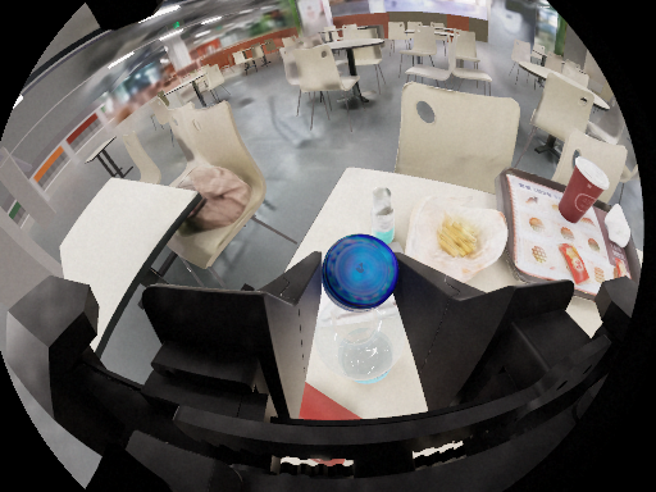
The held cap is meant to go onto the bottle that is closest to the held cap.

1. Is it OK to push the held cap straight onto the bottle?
No. Swing the held cap's back end 8 degrees left and 17 degrees away from the camera, pivoting on its bottom. Move the held cap 6.3 mm left and 5.9 mm toward the camera. Then slide it straight on.
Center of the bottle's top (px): x=353, y=314
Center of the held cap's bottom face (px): x=357, y=277
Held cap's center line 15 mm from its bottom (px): x=361, y=269
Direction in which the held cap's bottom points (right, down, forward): [-0.01, 0.34, 0.94]
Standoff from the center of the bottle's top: 33.0 mm
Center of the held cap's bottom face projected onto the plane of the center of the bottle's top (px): x=362, y=302
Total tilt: 19 degrees
